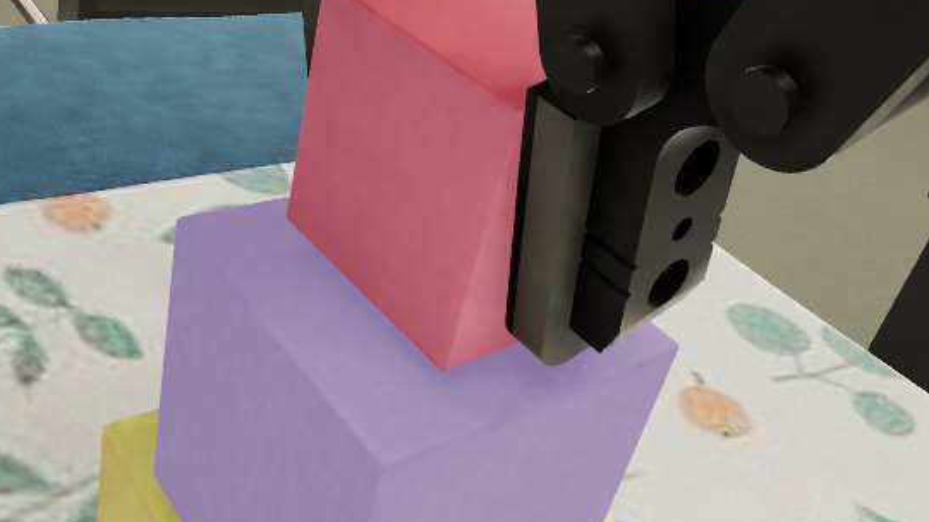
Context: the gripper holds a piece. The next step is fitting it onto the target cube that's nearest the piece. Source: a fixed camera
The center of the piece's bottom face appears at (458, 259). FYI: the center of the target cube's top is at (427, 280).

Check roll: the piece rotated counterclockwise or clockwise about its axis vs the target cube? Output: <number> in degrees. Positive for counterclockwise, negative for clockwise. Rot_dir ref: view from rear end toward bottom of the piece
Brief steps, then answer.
Across its bottom, its midline runs from (384, 195) to (545, 334)
Matched to the target cube, that would run from (387, 194) to (542, 335)
So it's rolled about 2° counterclockwise
So: 2

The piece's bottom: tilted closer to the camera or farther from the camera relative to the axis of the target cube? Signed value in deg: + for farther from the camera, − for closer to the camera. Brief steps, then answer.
If it were straight, the piece would be seen about 57° from end-on
It's seen about 57° from end-on
Its rear end leans 57 - 57 = 0°
So: 0

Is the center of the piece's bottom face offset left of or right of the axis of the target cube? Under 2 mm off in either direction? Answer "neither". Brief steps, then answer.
Bottom at (458, 259), target cube at (427, 280)
Gap along the axis ≈ 2.6 mm
Pushed straight on, it lands at (454, 275)
Its miss has a component of 25.0 px right
Scale that way ≈ 7.32 px/mm
Offset = 25.0 / 7.32 = 3.4 mm
So: right

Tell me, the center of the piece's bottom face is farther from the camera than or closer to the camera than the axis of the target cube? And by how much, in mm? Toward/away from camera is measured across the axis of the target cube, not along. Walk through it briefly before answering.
Bottom at (458, 259), target cube at (427, 280)
Gap along the axis ≈ 2.6 mm
Pushed straight on, it lands at (454, 275)
Its miss has a component of 11.6 px farther from the camera
Scale that way ≈ 4.08 px/mm
Offset = 11.6 / 4.08 = 2.8 mm
So: 2.8 mm farther

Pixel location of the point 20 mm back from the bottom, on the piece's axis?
(493, 131)

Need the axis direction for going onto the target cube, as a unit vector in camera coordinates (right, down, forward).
[-0.20, 0.84, 0.51]

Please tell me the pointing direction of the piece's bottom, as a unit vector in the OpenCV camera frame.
[-0.20, 0.83, 0.52]

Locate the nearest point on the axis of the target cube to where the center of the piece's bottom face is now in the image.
(431, 264)
